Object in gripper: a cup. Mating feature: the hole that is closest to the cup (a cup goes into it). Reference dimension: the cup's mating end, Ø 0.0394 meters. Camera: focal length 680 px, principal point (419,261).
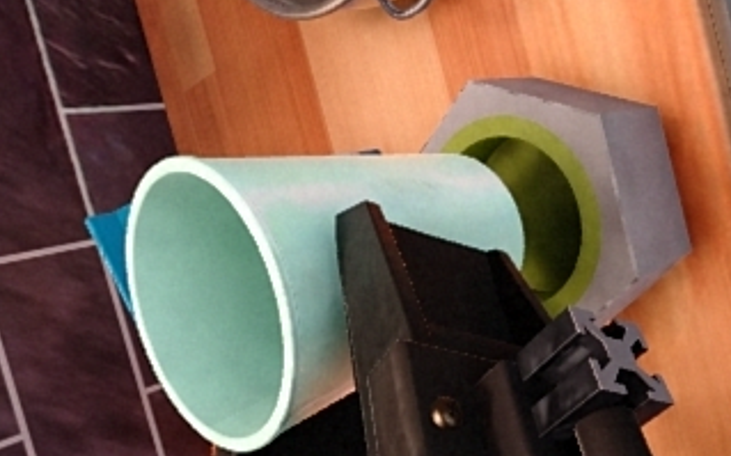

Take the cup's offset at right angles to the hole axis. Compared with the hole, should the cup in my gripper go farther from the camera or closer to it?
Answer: It should go closer to the camera.

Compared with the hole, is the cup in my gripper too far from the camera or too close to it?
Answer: It's too far from the camera.

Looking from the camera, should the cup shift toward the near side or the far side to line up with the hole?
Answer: Near side
